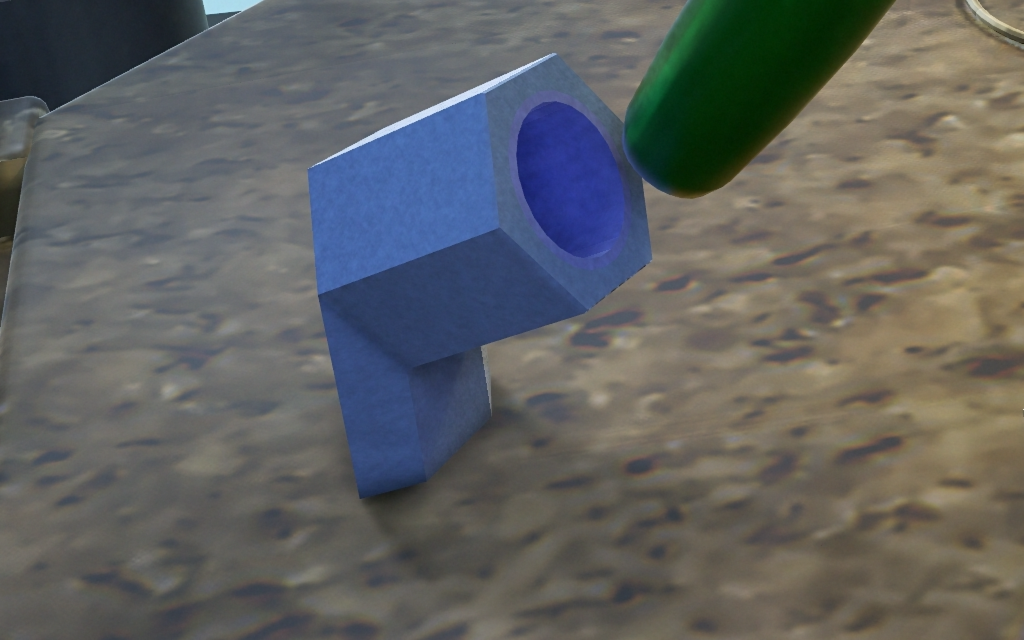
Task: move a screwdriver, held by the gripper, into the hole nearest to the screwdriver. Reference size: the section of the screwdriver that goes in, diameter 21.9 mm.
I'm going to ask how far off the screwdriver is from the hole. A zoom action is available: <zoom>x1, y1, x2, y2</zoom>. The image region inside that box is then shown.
<zoom>410, 0, 970, 560</zoom>
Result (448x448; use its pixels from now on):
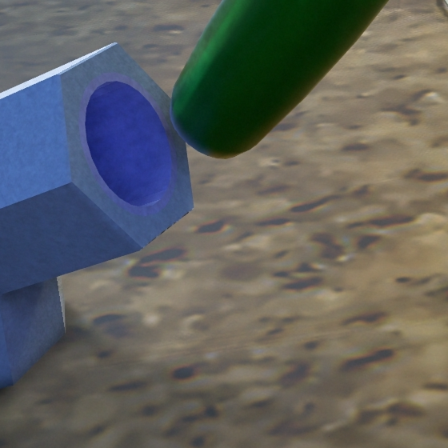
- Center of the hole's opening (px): (129, 143)
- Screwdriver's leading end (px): (202, 132)
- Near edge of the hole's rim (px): (91, 157)
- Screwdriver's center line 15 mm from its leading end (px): (242, 78)
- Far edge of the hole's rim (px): (165, 130)
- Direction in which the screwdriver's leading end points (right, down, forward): [-0.43, 0.59, 0.69]
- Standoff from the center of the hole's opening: 7.1 mm
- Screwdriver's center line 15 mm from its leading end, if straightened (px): (267, 108)
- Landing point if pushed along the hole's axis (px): (173, 142)
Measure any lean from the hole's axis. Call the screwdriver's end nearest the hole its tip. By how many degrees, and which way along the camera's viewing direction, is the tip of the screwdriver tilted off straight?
8° away from the camera
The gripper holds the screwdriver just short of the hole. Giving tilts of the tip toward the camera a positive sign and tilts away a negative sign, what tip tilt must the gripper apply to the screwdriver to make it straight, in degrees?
+8°
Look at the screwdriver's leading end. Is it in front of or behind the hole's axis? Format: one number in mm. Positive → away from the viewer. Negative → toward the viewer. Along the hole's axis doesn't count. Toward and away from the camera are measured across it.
13.3
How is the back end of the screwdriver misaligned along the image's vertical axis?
Tilted up
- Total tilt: 27°
